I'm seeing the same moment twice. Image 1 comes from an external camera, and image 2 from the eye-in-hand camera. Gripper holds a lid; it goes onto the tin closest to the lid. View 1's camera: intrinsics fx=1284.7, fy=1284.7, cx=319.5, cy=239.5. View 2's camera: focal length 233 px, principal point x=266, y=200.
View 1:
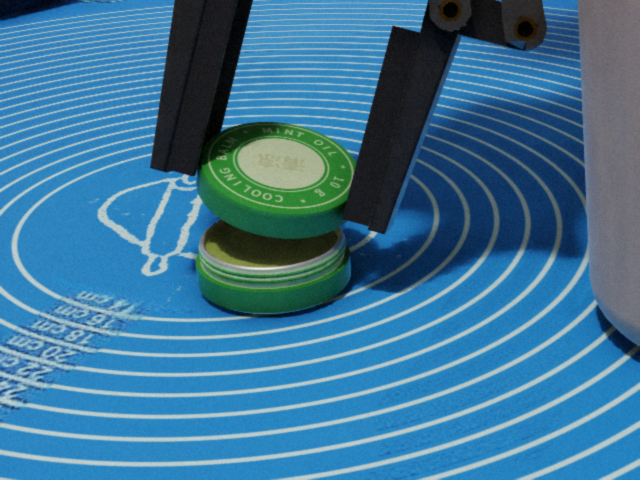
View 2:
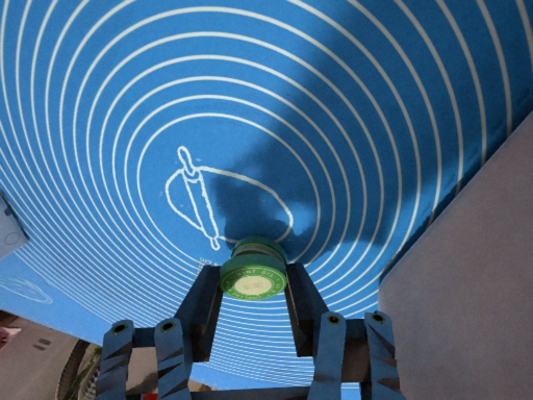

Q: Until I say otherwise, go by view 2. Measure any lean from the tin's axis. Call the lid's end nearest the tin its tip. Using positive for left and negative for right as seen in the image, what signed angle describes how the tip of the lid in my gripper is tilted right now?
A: 15°
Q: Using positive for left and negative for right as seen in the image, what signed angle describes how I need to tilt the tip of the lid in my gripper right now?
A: -15°
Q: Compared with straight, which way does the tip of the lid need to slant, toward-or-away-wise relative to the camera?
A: Away from the camera
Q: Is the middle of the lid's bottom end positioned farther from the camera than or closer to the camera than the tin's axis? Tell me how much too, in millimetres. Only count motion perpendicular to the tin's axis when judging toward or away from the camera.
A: closer, 8.1 mm
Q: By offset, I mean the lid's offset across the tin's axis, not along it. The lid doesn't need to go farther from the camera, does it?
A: Yes, it does.
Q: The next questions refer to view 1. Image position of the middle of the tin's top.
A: x=271, y=236
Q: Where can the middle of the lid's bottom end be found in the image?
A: x=277, y=188
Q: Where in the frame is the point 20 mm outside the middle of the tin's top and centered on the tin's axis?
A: x=266, y=170
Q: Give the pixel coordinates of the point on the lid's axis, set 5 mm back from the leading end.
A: x=279, y=174
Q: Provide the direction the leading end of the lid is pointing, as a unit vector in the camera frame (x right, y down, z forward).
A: [-0.15, 0.78, 0.60]
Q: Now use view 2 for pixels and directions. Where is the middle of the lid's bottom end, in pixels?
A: x=253, y=273
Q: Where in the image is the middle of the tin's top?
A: x=256, y=269
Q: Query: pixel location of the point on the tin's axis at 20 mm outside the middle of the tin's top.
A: x=249, y=292
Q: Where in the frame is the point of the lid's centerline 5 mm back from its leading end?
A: x=253, y=280
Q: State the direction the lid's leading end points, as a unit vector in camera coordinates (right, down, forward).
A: [-0.04, -0.66, 0.75]
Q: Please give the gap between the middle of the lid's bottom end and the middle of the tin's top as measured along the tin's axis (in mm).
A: 11.0 mm
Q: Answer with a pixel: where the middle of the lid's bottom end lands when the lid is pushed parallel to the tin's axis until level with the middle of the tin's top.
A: x=256, y=261
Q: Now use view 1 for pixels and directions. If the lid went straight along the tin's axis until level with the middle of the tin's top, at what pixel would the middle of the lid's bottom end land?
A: x=279, y=223
